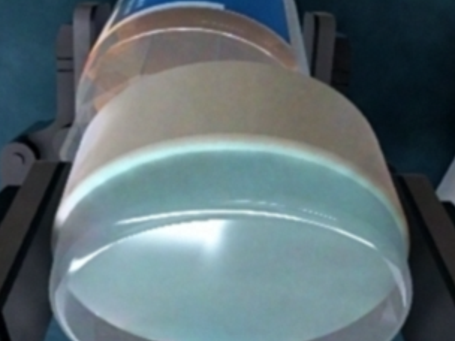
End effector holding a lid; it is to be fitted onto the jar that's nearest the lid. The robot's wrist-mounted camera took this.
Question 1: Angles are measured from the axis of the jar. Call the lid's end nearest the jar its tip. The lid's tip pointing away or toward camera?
toward

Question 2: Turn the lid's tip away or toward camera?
away

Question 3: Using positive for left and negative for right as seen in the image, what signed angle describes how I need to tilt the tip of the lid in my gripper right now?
-2°

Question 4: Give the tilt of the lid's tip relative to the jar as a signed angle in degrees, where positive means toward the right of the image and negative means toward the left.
-2°

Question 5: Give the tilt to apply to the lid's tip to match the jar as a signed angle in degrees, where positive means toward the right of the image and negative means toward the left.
+2°

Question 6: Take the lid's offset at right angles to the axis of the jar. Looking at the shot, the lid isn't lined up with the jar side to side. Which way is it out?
Right

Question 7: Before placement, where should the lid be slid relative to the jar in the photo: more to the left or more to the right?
It should be slid more to the left.

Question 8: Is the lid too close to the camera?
Yes.

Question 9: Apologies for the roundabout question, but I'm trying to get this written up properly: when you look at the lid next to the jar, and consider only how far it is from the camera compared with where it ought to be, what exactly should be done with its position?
Move it farther from the camera

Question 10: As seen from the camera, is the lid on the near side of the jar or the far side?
near
